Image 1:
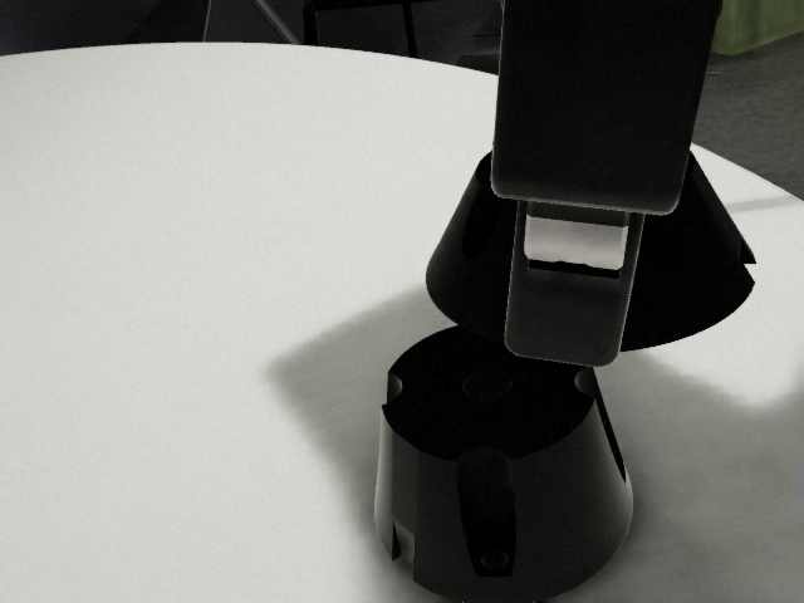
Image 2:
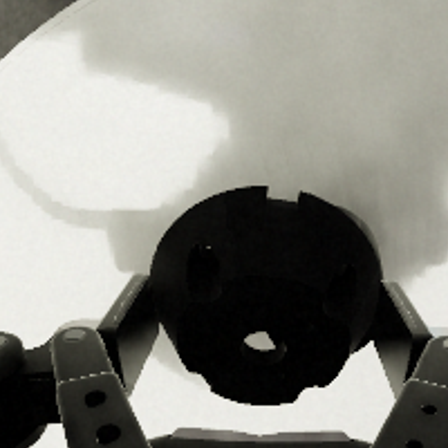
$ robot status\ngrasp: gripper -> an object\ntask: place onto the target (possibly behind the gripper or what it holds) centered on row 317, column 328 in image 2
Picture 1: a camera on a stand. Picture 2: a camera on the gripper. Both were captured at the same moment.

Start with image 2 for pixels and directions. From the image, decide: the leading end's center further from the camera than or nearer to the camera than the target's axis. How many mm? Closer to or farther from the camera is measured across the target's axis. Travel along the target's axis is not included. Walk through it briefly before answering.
Image 2: leading end at (264, 297), target at (328, 317)
Image 1: leading end at (585, 264), target at (487, 384)
Let g be the gap along the axis, d the offset away from image 2's camera, and s the offset to the right in image 2
s ≈ -19.6 mm
In image 2 it looks -12.0 mm out along the axis: 0.64 g + 0.76 d + 0.07 s = -12.0
In image 1 it looks 25.6 mm across the axis (right is positive): -1.0 d + 0.04 s = 25.6
Solving: g = 14.7 mm, d = -26.4 mm
Answer: Nearer, 26.4 mm
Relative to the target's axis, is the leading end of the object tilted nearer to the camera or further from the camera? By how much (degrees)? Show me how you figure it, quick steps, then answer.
Leading end at (264, 297)
20 mm back along its center line: (263, 338)
If it were straight, that would be at (270, 339)
The difference has a component of 1.8 px nearer to the camera
At about 2.75 px/mm, that's 1.8 / 2.75 = 0.7 mm
Its tail end leans asin(0.7 / 20) = 2° that way, so its leading end points further from the camera
Answer: Further, 2 degrees
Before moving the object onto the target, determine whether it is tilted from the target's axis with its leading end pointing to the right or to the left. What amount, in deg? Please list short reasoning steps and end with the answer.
Leading end at (264, 297)
20 mm back along its center line: (263, 338)
If it were straight, that would be at (270, 339)
The difference has a component of 6.3 px to the left
At about 3.64 px/mm, that's 6.3 / 3.64 = 1.7 mm
Its tail end leans asin(1.7 / 20) = 5° that way, so its leading end points to the right
Answer: Right, 5 degrees
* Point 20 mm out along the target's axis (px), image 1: (478, 312)
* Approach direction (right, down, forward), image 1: [0.15, 0.81, 0.57]
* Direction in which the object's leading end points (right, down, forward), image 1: [0.12, 0.86, 0.50]
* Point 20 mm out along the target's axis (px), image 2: (339, 352)
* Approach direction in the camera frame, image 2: [-0.11, -0.45, 0.88]
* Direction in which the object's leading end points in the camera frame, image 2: [-0.02, -0.45, 0.90]
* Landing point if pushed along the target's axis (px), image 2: (261, 272)
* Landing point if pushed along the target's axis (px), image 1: (587, 316)
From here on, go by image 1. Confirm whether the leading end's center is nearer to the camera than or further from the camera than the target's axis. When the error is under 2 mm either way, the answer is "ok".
Further
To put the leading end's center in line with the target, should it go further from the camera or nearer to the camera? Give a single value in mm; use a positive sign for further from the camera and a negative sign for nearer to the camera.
-22.5
